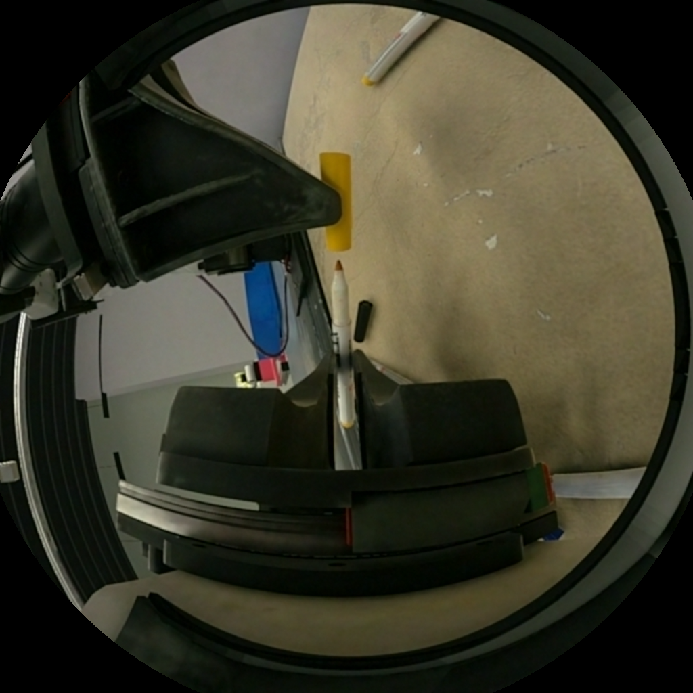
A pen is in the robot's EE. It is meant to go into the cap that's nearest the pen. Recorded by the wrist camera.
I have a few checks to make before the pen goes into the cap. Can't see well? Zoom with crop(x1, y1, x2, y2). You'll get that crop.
crop(290, 230, 390, 330)
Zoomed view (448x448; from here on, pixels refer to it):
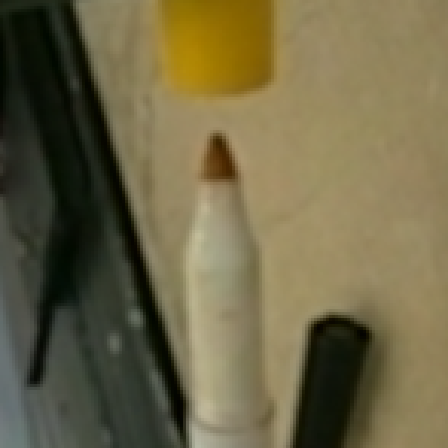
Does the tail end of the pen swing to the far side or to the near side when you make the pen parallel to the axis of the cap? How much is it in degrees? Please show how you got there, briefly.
Leading end at (217, 133)
30 mm back along its center line: (230, 380)
If it were straight, that would be at (231, 382)
The difference has a component of 1.6 px to the far side
At about 5.19 px/mm, that's 1.6 / 5.19 = 0.3 mm
Its tail end leans asin(0.3 / 30) = 1° that way, so its leading end points to the near side
Final answer: near side, 1 degree
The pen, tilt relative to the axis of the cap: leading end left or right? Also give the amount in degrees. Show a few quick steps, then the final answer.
Leading end at (217, 133)
30 mm back along its center line: (230, 380)
If it were straight, that would be at (231, 382)
The difference has a component of 0.6 px left
At about 9.04 px/mm, that's 0.6 / 9.04 = 0.1 mm
Its tail end leans asin(0.1 / 30) = 0° that way
Final answer: 0 degrees
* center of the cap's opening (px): (220, 78)
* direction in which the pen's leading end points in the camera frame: [-0.03, -0.73, -0.68]
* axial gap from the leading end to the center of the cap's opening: 4.9 mm
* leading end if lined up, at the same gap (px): (223, 123)
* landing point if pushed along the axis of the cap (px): (214, 86)
